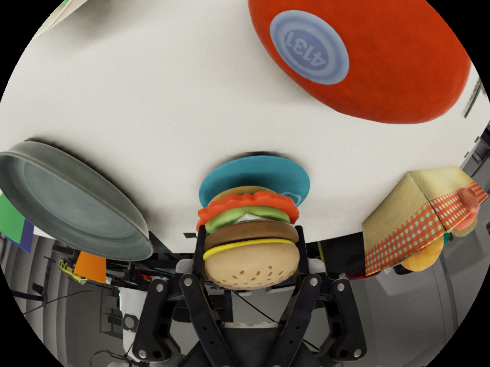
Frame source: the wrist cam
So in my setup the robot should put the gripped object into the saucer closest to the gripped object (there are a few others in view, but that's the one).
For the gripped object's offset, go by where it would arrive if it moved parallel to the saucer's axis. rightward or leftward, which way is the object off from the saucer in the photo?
leftward
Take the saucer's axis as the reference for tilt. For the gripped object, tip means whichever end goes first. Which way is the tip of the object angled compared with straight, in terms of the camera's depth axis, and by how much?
Away from the camera, 2°
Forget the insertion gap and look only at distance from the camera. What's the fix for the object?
Move it away from the camera.
